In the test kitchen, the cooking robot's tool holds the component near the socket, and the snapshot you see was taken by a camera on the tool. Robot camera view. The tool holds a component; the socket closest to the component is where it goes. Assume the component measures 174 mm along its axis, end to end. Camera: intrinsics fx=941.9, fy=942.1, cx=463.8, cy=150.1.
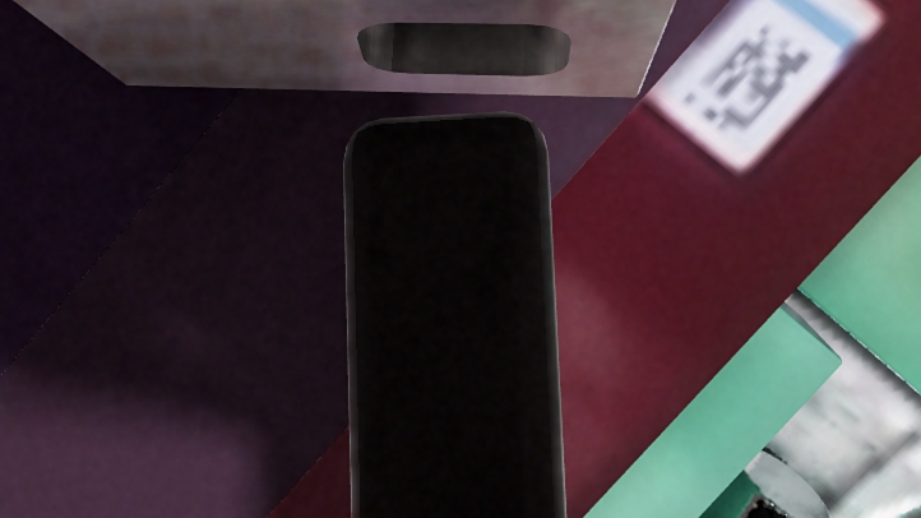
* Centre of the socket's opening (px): (463, 50)
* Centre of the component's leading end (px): (444, 123)
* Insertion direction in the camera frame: [0.04, -0.97, 0.24]
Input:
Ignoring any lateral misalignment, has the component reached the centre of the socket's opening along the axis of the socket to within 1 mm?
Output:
No
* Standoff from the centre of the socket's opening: 7.7 mm
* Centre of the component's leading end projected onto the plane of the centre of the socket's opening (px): (447, 61)
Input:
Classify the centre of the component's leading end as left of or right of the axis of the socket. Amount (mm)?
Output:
Left, 1.8 mm
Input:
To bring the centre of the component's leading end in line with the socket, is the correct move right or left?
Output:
Right
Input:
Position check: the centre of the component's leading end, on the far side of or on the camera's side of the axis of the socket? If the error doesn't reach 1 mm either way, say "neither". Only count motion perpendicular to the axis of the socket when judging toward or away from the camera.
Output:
Far side
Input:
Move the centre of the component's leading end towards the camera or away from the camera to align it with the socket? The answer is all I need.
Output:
Towards
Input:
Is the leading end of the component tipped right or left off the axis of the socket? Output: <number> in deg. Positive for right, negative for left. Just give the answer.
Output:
-5
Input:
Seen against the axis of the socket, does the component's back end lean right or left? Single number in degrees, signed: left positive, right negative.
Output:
-5
